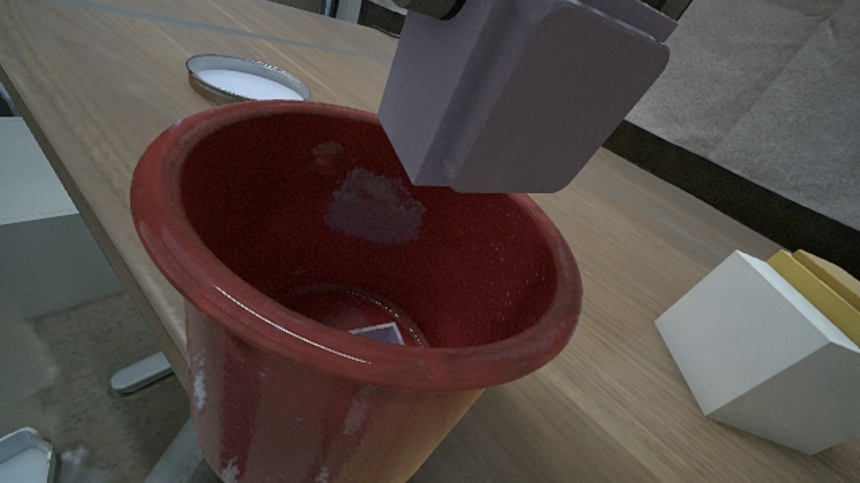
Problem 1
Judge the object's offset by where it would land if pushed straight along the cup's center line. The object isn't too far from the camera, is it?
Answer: No, it isn't.
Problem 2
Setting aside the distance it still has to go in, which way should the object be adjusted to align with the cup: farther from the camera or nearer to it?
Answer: Farther
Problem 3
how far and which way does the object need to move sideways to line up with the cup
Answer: 10 mm left
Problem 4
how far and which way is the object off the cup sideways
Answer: 10 mm right
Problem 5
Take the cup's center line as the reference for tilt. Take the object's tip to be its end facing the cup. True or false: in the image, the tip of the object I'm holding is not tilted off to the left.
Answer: False
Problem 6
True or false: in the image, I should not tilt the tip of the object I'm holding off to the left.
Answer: True
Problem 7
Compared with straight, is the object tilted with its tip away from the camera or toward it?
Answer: It's tilted with its tip away from the camera.
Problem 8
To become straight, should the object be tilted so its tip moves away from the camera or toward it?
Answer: It should be tilted so its tip moves toward the camera.
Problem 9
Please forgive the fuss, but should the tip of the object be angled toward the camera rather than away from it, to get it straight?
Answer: Yes
